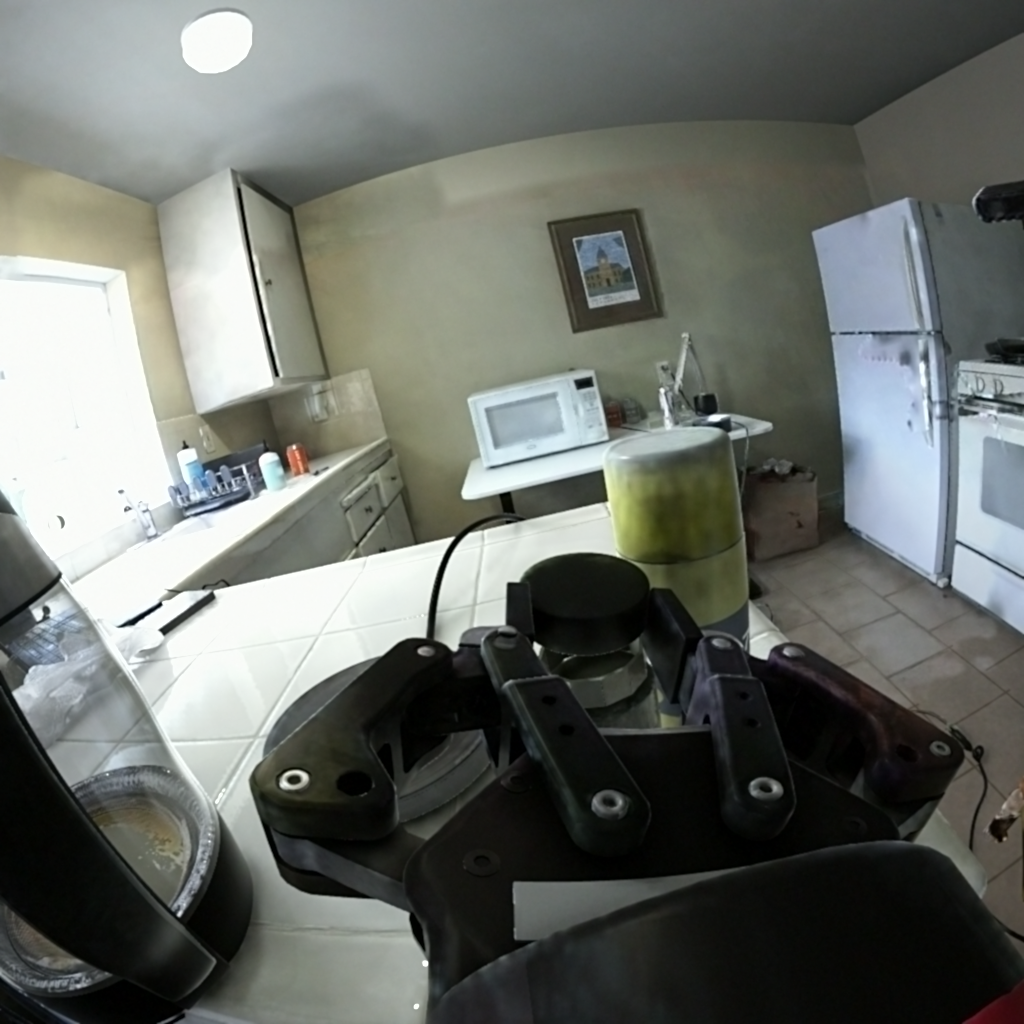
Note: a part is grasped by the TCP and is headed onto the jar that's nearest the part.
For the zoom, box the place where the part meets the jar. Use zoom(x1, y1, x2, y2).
zoom(490, 500, 700, 710)
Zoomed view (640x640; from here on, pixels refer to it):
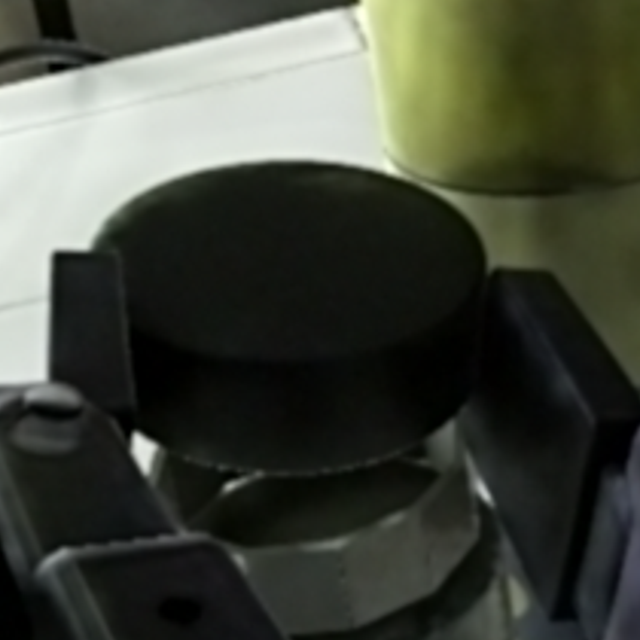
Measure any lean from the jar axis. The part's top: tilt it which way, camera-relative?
Away from the camera.
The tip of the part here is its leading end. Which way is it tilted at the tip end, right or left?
left
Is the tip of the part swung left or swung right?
It's swung left.
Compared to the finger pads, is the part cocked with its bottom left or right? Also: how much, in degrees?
Right, 8 degrees
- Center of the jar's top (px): (306, 455)
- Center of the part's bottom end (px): (286, 357)
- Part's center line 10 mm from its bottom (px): (285, 282)
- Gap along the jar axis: 12.1 mm
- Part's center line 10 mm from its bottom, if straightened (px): (270, 279)
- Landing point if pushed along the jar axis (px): (303, 445)
